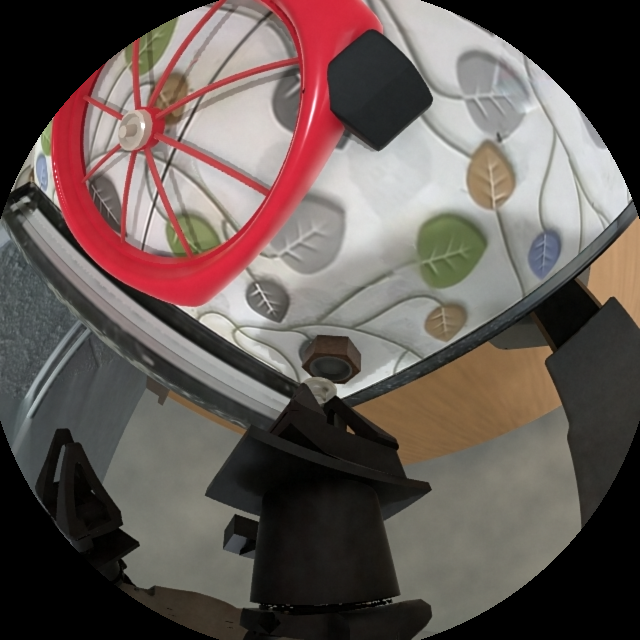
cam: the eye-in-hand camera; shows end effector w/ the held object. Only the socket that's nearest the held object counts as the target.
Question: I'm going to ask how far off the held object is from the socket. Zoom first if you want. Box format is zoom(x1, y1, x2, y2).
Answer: zoom(270, 340, 370, 440)
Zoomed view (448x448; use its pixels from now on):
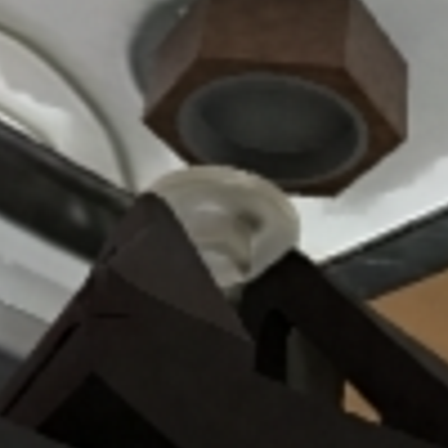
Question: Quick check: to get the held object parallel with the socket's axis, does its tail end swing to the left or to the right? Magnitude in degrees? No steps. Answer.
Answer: Right, 1.0°
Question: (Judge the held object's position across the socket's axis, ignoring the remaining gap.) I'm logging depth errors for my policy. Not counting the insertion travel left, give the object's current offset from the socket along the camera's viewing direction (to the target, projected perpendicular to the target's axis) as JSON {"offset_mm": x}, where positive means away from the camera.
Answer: {"offset_mm": 12.3}
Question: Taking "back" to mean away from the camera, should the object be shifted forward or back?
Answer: forward
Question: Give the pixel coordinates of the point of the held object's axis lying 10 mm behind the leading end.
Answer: (212, 259)
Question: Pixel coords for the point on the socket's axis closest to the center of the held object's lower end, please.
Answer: (265, 188)
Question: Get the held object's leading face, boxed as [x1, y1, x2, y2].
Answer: [140, 162, 301, 267]
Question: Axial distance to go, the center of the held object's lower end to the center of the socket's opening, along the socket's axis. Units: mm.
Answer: 11.8 mm
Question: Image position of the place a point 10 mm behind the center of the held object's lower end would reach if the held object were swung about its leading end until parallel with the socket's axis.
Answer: (212, 264)
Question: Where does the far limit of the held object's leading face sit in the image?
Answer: (213, 265)
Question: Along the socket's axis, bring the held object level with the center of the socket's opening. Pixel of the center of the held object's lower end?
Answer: (228, 165)
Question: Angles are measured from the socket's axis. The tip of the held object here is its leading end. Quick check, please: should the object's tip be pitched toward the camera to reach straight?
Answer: Yes
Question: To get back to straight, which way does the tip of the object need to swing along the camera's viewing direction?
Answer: Toward the camera
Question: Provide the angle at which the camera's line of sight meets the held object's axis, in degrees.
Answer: 50.4°
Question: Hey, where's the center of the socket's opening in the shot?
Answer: (272, 133)
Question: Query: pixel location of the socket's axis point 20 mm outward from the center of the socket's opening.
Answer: (260, 228)
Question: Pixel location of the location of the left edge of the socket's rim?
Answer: (187, 122)
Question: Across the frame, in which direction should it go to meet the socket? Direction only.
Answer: right
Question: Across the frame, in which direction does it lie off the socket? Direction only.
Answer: left
